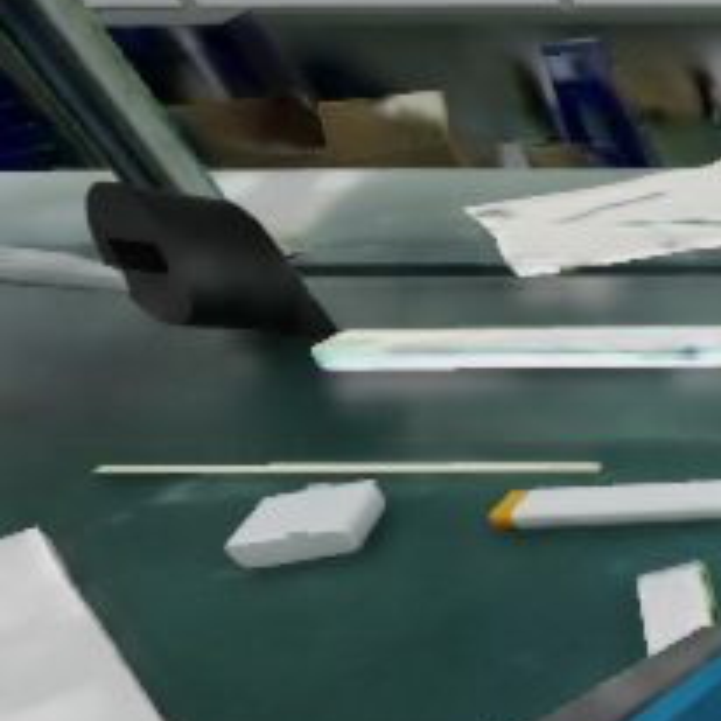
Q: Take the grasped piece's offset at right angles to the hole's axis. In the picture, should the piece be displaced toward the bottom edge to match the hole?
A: No
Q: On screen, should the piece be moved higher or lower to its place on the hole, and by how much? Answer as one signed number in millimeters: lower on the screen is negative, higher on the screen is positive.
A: +10.9 mm
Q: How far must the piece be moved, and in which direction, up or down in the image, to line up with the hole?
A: 10.9 mm up
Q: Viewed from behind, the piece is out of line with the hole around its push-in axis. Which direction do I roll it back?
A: Counterclockwise
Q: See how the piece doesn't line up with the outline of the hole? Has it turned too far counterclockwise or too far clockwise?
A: clockwise
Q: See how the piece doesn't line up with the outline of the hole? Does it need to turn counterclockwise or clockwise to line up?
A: counterclockwise
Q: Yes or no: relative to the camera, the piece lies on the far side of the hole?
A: No
